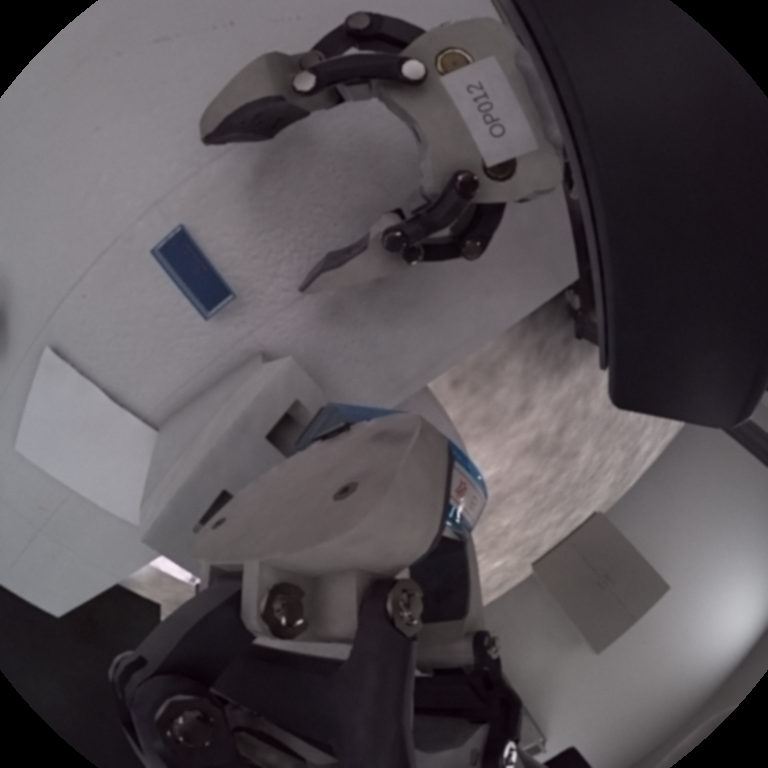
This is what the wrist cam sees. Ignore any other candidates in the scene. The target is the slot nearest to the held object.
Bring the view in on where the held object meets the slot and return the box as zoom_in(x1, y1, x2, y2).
zoom_in(240, 250, 540, 550)
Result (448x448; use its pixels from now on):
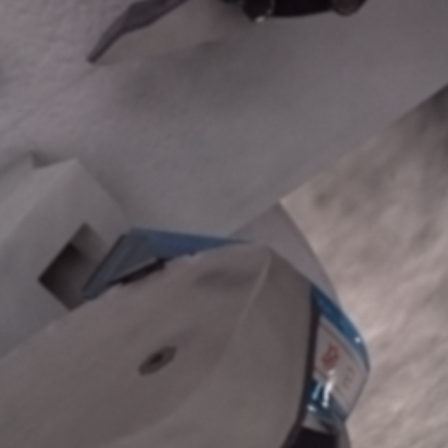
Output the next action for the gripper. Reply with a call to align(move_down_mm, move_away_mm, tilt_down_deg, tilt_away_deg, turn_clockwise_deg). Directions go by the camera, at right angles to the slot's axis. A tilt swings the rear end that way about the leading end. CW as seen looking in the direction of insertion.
align(0.6, 0.4, -1, 4, 4)
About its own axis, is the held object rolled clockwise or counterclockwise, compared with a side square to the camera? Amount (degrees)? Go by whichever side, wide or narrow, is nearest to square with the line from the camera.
Clockwise, 20.4°
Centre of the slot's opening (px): [117, 304]
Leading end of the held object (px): [163, 314]
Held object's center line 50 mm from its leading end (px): [306, 351]
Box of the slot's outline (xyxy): [36, 220, 185, 378]
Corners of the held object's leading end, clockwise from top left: [120, 232], [233, 332], [202, 384], [79, 290]
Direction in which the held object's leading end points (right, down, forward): [-0.60, 0.04, 0.80]
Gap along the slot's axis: 24.6 mm
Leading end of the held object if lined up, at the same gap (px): [164, 317]
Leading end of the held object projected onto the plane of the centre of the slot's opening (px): [117, 302]
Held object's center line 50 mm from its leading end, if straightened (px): [317, 348]
